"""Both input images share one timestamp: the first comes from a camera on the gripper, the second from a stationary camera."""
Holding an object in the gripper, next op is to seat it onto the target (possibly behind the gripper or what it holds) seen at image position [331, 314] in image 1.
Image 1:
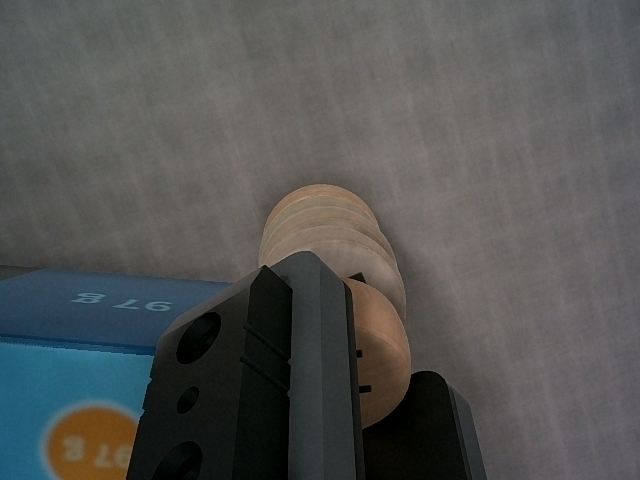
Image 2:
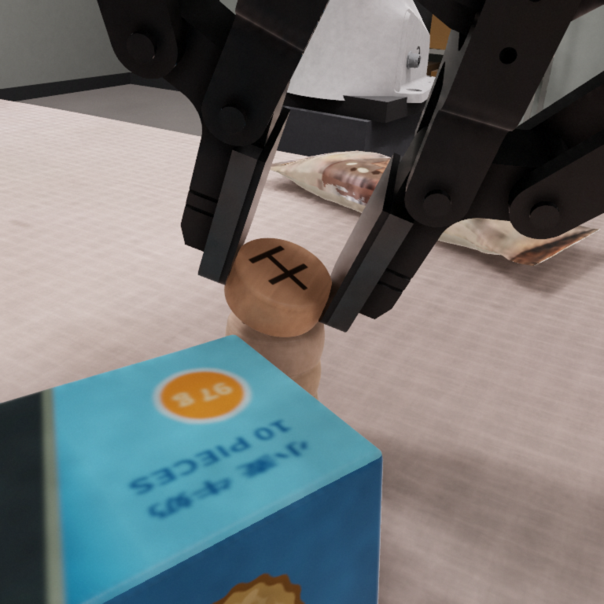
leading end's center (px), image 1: (319, 332)
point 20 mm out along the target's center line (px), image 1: (343, 372)
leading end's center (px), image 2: (271, 301)
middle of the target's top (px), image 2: (275, 318)
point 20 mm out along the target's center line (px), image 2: (279, 243)
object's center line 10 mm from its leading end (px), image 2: (284, 272)
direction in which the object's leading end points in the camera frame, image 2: [-0.33, 0.69, 0.65]
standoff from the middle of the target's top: 6 mm
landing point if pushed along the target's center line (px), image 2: (270, 321)
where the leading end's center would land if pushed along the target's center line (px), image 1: (317, 318)

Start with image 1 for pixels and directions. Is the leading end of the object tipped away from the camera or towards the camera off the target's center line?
towards

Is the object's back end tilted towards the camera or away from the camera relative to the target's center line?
away

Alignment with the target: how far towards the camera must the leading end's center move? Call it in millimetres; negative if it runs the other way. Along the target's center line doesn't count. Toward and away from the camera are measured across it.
0

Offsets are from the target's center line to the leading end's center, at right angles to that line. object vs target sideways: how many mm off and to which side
2 mm, left

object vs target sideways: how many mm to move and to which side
2 mm, right
